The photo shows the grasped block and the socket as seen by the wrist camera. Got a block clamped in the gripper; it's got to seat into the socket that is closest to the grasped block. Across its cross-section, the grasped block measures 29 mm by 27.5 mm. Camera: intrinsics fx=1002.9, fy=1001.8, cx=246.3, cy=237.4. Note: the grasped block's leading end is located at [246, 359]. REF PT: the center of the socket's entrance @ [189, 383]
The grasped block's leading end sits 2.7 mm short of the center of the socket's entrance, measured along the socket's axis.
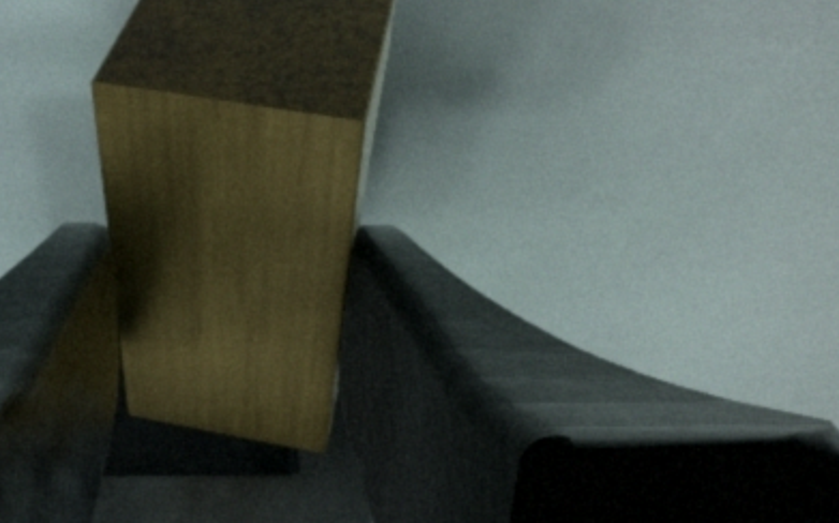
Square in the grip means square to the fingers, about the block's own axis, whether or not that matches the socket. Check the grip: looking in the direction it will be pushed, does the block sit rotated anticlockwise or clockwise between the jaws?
It sits rotated clockwise between the jaws.
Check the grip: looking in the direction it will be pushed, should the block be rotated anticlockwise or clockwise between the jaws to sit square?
It should be rotated anticlockwise between the jaws.
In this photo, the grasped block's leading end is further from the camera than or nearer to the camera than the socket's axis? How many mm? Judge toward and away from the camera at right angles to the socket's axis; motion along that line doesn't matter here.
further, 2 mm
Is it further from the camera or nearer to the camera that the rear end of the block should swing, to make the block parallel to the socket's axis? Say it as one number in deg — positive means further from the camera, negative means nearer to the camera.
-6.5
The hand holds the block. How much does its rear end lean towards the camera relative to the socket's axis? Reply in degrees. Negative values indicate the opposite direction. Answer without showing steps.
-6.5
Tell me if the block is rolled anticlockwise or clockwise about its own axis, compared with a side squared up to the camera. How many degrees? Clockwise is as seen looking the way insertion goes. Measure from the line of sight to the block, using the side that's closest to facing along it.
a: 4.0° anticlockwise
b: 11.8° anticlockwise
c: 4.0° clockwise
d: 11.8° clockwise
d
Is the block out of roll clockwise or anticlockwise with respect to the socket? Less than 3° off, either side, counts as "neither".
clockwise
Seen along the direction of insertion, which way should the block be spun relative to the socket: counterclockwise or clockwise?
It should be spun counterclockwise.
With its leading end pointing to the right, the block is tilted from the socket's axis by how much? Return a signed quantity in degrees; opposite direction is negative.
0.4
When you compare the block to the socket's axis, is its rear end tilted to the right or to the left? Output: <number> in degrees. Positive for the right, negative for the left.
-0.4
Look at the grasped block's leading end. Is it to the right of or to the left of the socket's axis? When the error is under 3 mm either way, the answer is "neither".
right
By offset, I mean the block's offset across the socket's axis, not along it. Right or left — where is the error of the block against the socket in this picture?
Right
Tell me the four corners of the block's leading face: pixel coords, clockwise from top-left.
[178, 279], [354, 310], [325, 453], [127, 414]
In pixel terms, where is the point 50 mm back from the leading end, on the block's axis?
[252, 89]
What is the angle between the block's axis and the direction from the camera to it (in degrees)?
38.8°
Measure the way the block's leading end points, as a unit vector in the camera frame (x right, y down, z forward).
[-0.01, 0.72, 0.70]
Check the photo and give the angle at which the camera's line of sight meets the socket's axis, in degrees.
31.0°
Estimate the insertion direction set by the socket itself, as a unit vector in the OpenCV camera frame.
[-0.02, 0.63, 0.77]
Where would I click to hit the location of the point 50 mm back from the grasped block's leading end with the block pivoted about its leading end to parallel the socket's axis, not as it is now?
[256, 121]
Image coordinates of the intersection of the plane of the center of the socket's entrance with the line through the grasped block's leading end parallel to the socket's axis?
[245, 369]
